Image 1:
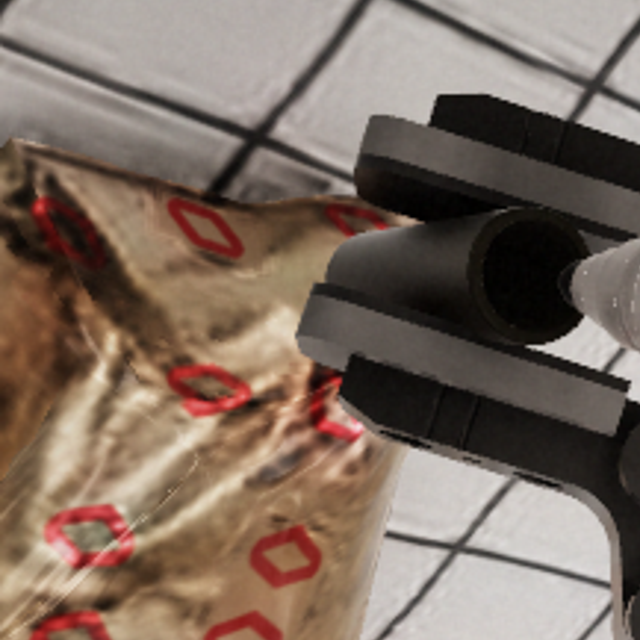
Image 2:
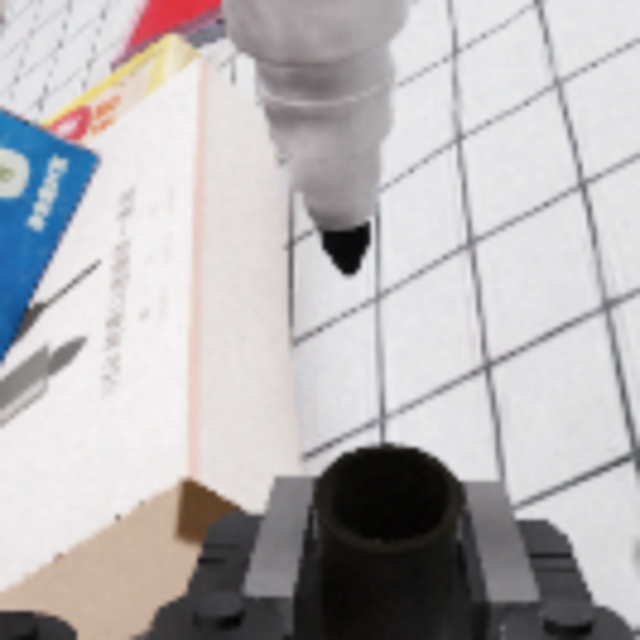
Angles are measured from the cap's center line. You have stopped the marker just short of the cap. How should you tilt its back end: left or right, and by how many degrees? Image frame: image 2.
Right, 6°
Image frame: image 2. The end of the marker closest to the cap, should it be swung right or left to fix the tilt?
It should be swung left.
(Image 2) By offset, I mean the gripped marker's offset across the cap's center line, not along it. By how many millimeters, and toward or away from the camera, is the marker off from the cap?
7.9 mm away from the camera.
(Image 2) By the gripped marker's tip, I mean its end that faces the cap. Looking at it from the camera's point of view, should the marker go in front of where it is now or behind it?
front
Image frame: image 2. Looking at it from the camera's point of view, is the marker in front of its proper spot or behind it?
behind
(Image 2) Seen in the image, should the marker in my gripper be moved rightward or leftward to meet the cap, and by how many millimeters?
Rightward, 4.3 mm
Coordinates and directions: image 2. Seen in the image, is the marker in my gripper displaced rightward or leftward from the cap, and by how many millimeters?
Leftward, 4.3 mm
